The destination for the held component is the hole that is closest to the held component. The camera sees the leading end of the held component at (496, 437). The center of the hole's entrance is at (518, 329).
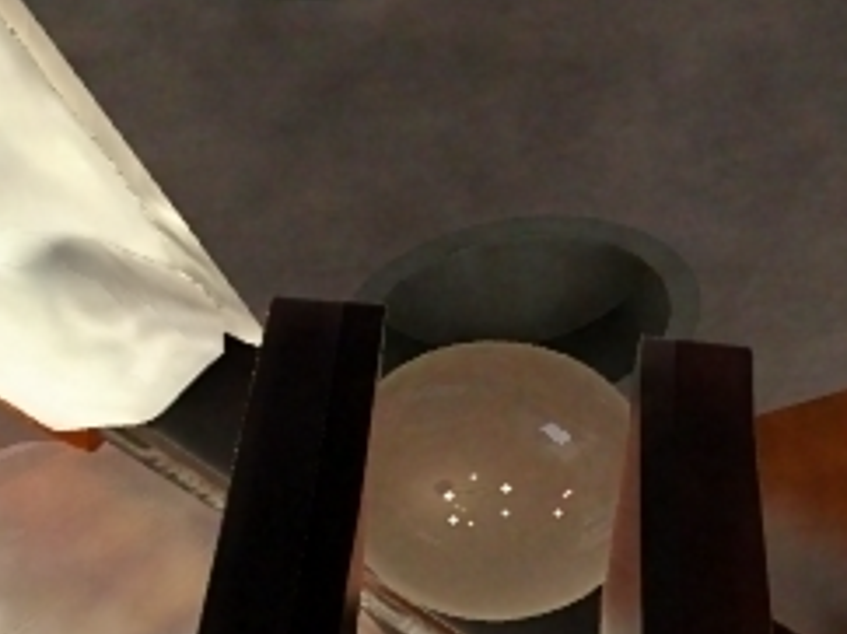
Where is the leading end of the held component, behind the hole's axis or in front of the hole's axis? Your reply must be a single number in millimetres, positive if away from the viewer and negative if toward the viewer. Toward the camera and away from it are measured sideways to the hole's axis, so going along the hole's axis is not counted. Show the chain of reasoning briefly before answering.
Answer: Leading end at (496, 437), hole at (518, 329)
Gap along the axis ≈ 14.2 mm
Pushed straight in, it lands at (470, 259)
Its miss has a component of 77.6 px toward the viewer
Scale that way ≈ 8.63 px/mm
Offset = 77.6 / 8.63 = 9.0 mm
Answer: -9.0
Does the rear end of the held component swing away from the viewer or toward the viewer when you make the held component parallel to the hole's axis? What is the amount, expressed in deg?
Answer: Away, 17°
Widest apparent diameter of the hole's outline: 309 px
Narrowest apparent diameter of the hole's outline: 176 px
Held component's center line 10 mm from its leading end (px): (490, 549)
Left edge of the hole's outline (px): (365, 353)
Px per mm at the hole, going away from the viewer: 8.3
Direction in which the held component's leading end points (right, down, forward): [0.05, -0.51, 0.86]
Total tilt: 18°
